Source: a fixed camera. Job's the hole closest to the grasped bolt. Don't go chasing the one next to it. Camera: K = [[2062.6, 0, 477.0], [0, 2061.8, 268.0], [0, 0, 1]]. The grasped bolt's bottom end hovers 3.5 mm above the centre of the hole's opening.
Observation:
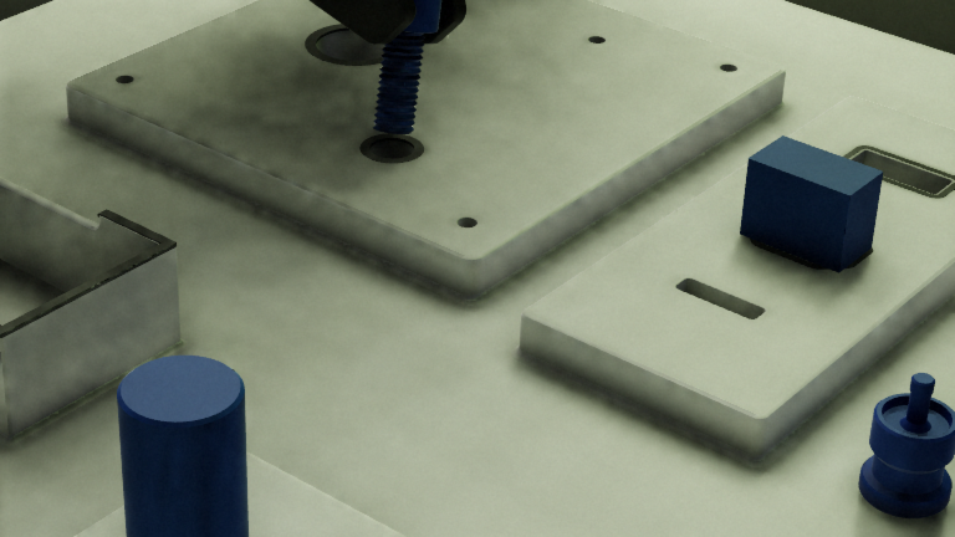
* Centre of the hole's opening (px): (392,148)
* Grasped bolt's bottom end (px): (393,130)
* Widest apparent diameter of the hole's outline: 45 px
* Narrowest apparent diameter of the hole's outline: 21 px
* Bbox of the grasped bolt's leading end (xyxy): [372, 126, 413, 134]
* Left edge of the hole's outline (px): (369,147)
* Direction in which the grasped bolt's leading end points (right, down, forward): [-0.13, 0.97, 0.21]
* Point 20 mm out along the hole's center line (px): (393,55)
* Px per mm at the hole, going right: 5.1
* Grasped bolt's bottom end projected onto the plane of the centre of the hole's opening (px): (392,146)
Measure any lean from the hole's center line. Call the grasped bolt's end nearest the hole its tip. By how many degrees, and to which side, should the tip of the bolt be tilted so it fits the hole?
6° to the right
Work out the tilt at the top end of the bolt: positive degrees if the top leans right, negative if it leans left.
+6°
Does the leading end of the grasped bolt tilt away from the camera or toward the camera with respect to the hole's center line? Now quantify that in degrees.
Toward, 18°
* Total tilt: 19°
